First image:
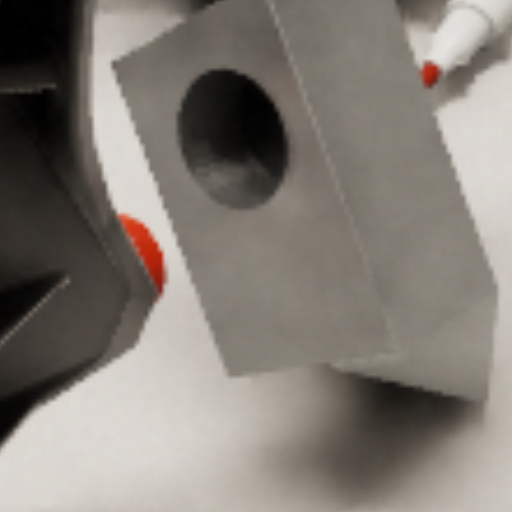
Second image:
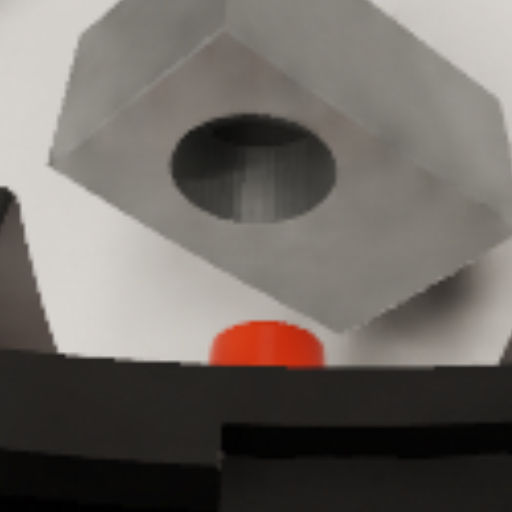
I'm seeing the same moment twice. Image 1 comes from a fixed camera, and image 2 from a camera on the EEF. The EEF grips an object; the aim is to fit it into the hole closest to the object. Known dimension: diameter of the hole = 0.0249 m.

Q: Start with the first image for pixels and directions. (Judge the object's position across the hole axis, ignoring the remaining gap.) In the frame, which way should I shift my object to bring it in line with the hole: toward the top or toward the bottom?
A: top

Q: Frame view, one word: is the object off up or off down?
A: down

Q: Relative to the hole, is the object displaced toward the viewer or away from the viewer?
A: Away from the viewer

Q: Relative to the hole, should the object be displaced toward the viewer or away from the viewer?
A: Toward the viewer

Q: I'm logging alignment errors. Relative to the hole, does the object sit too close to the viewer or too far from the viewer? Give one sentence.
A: It sits too far from the viewer.
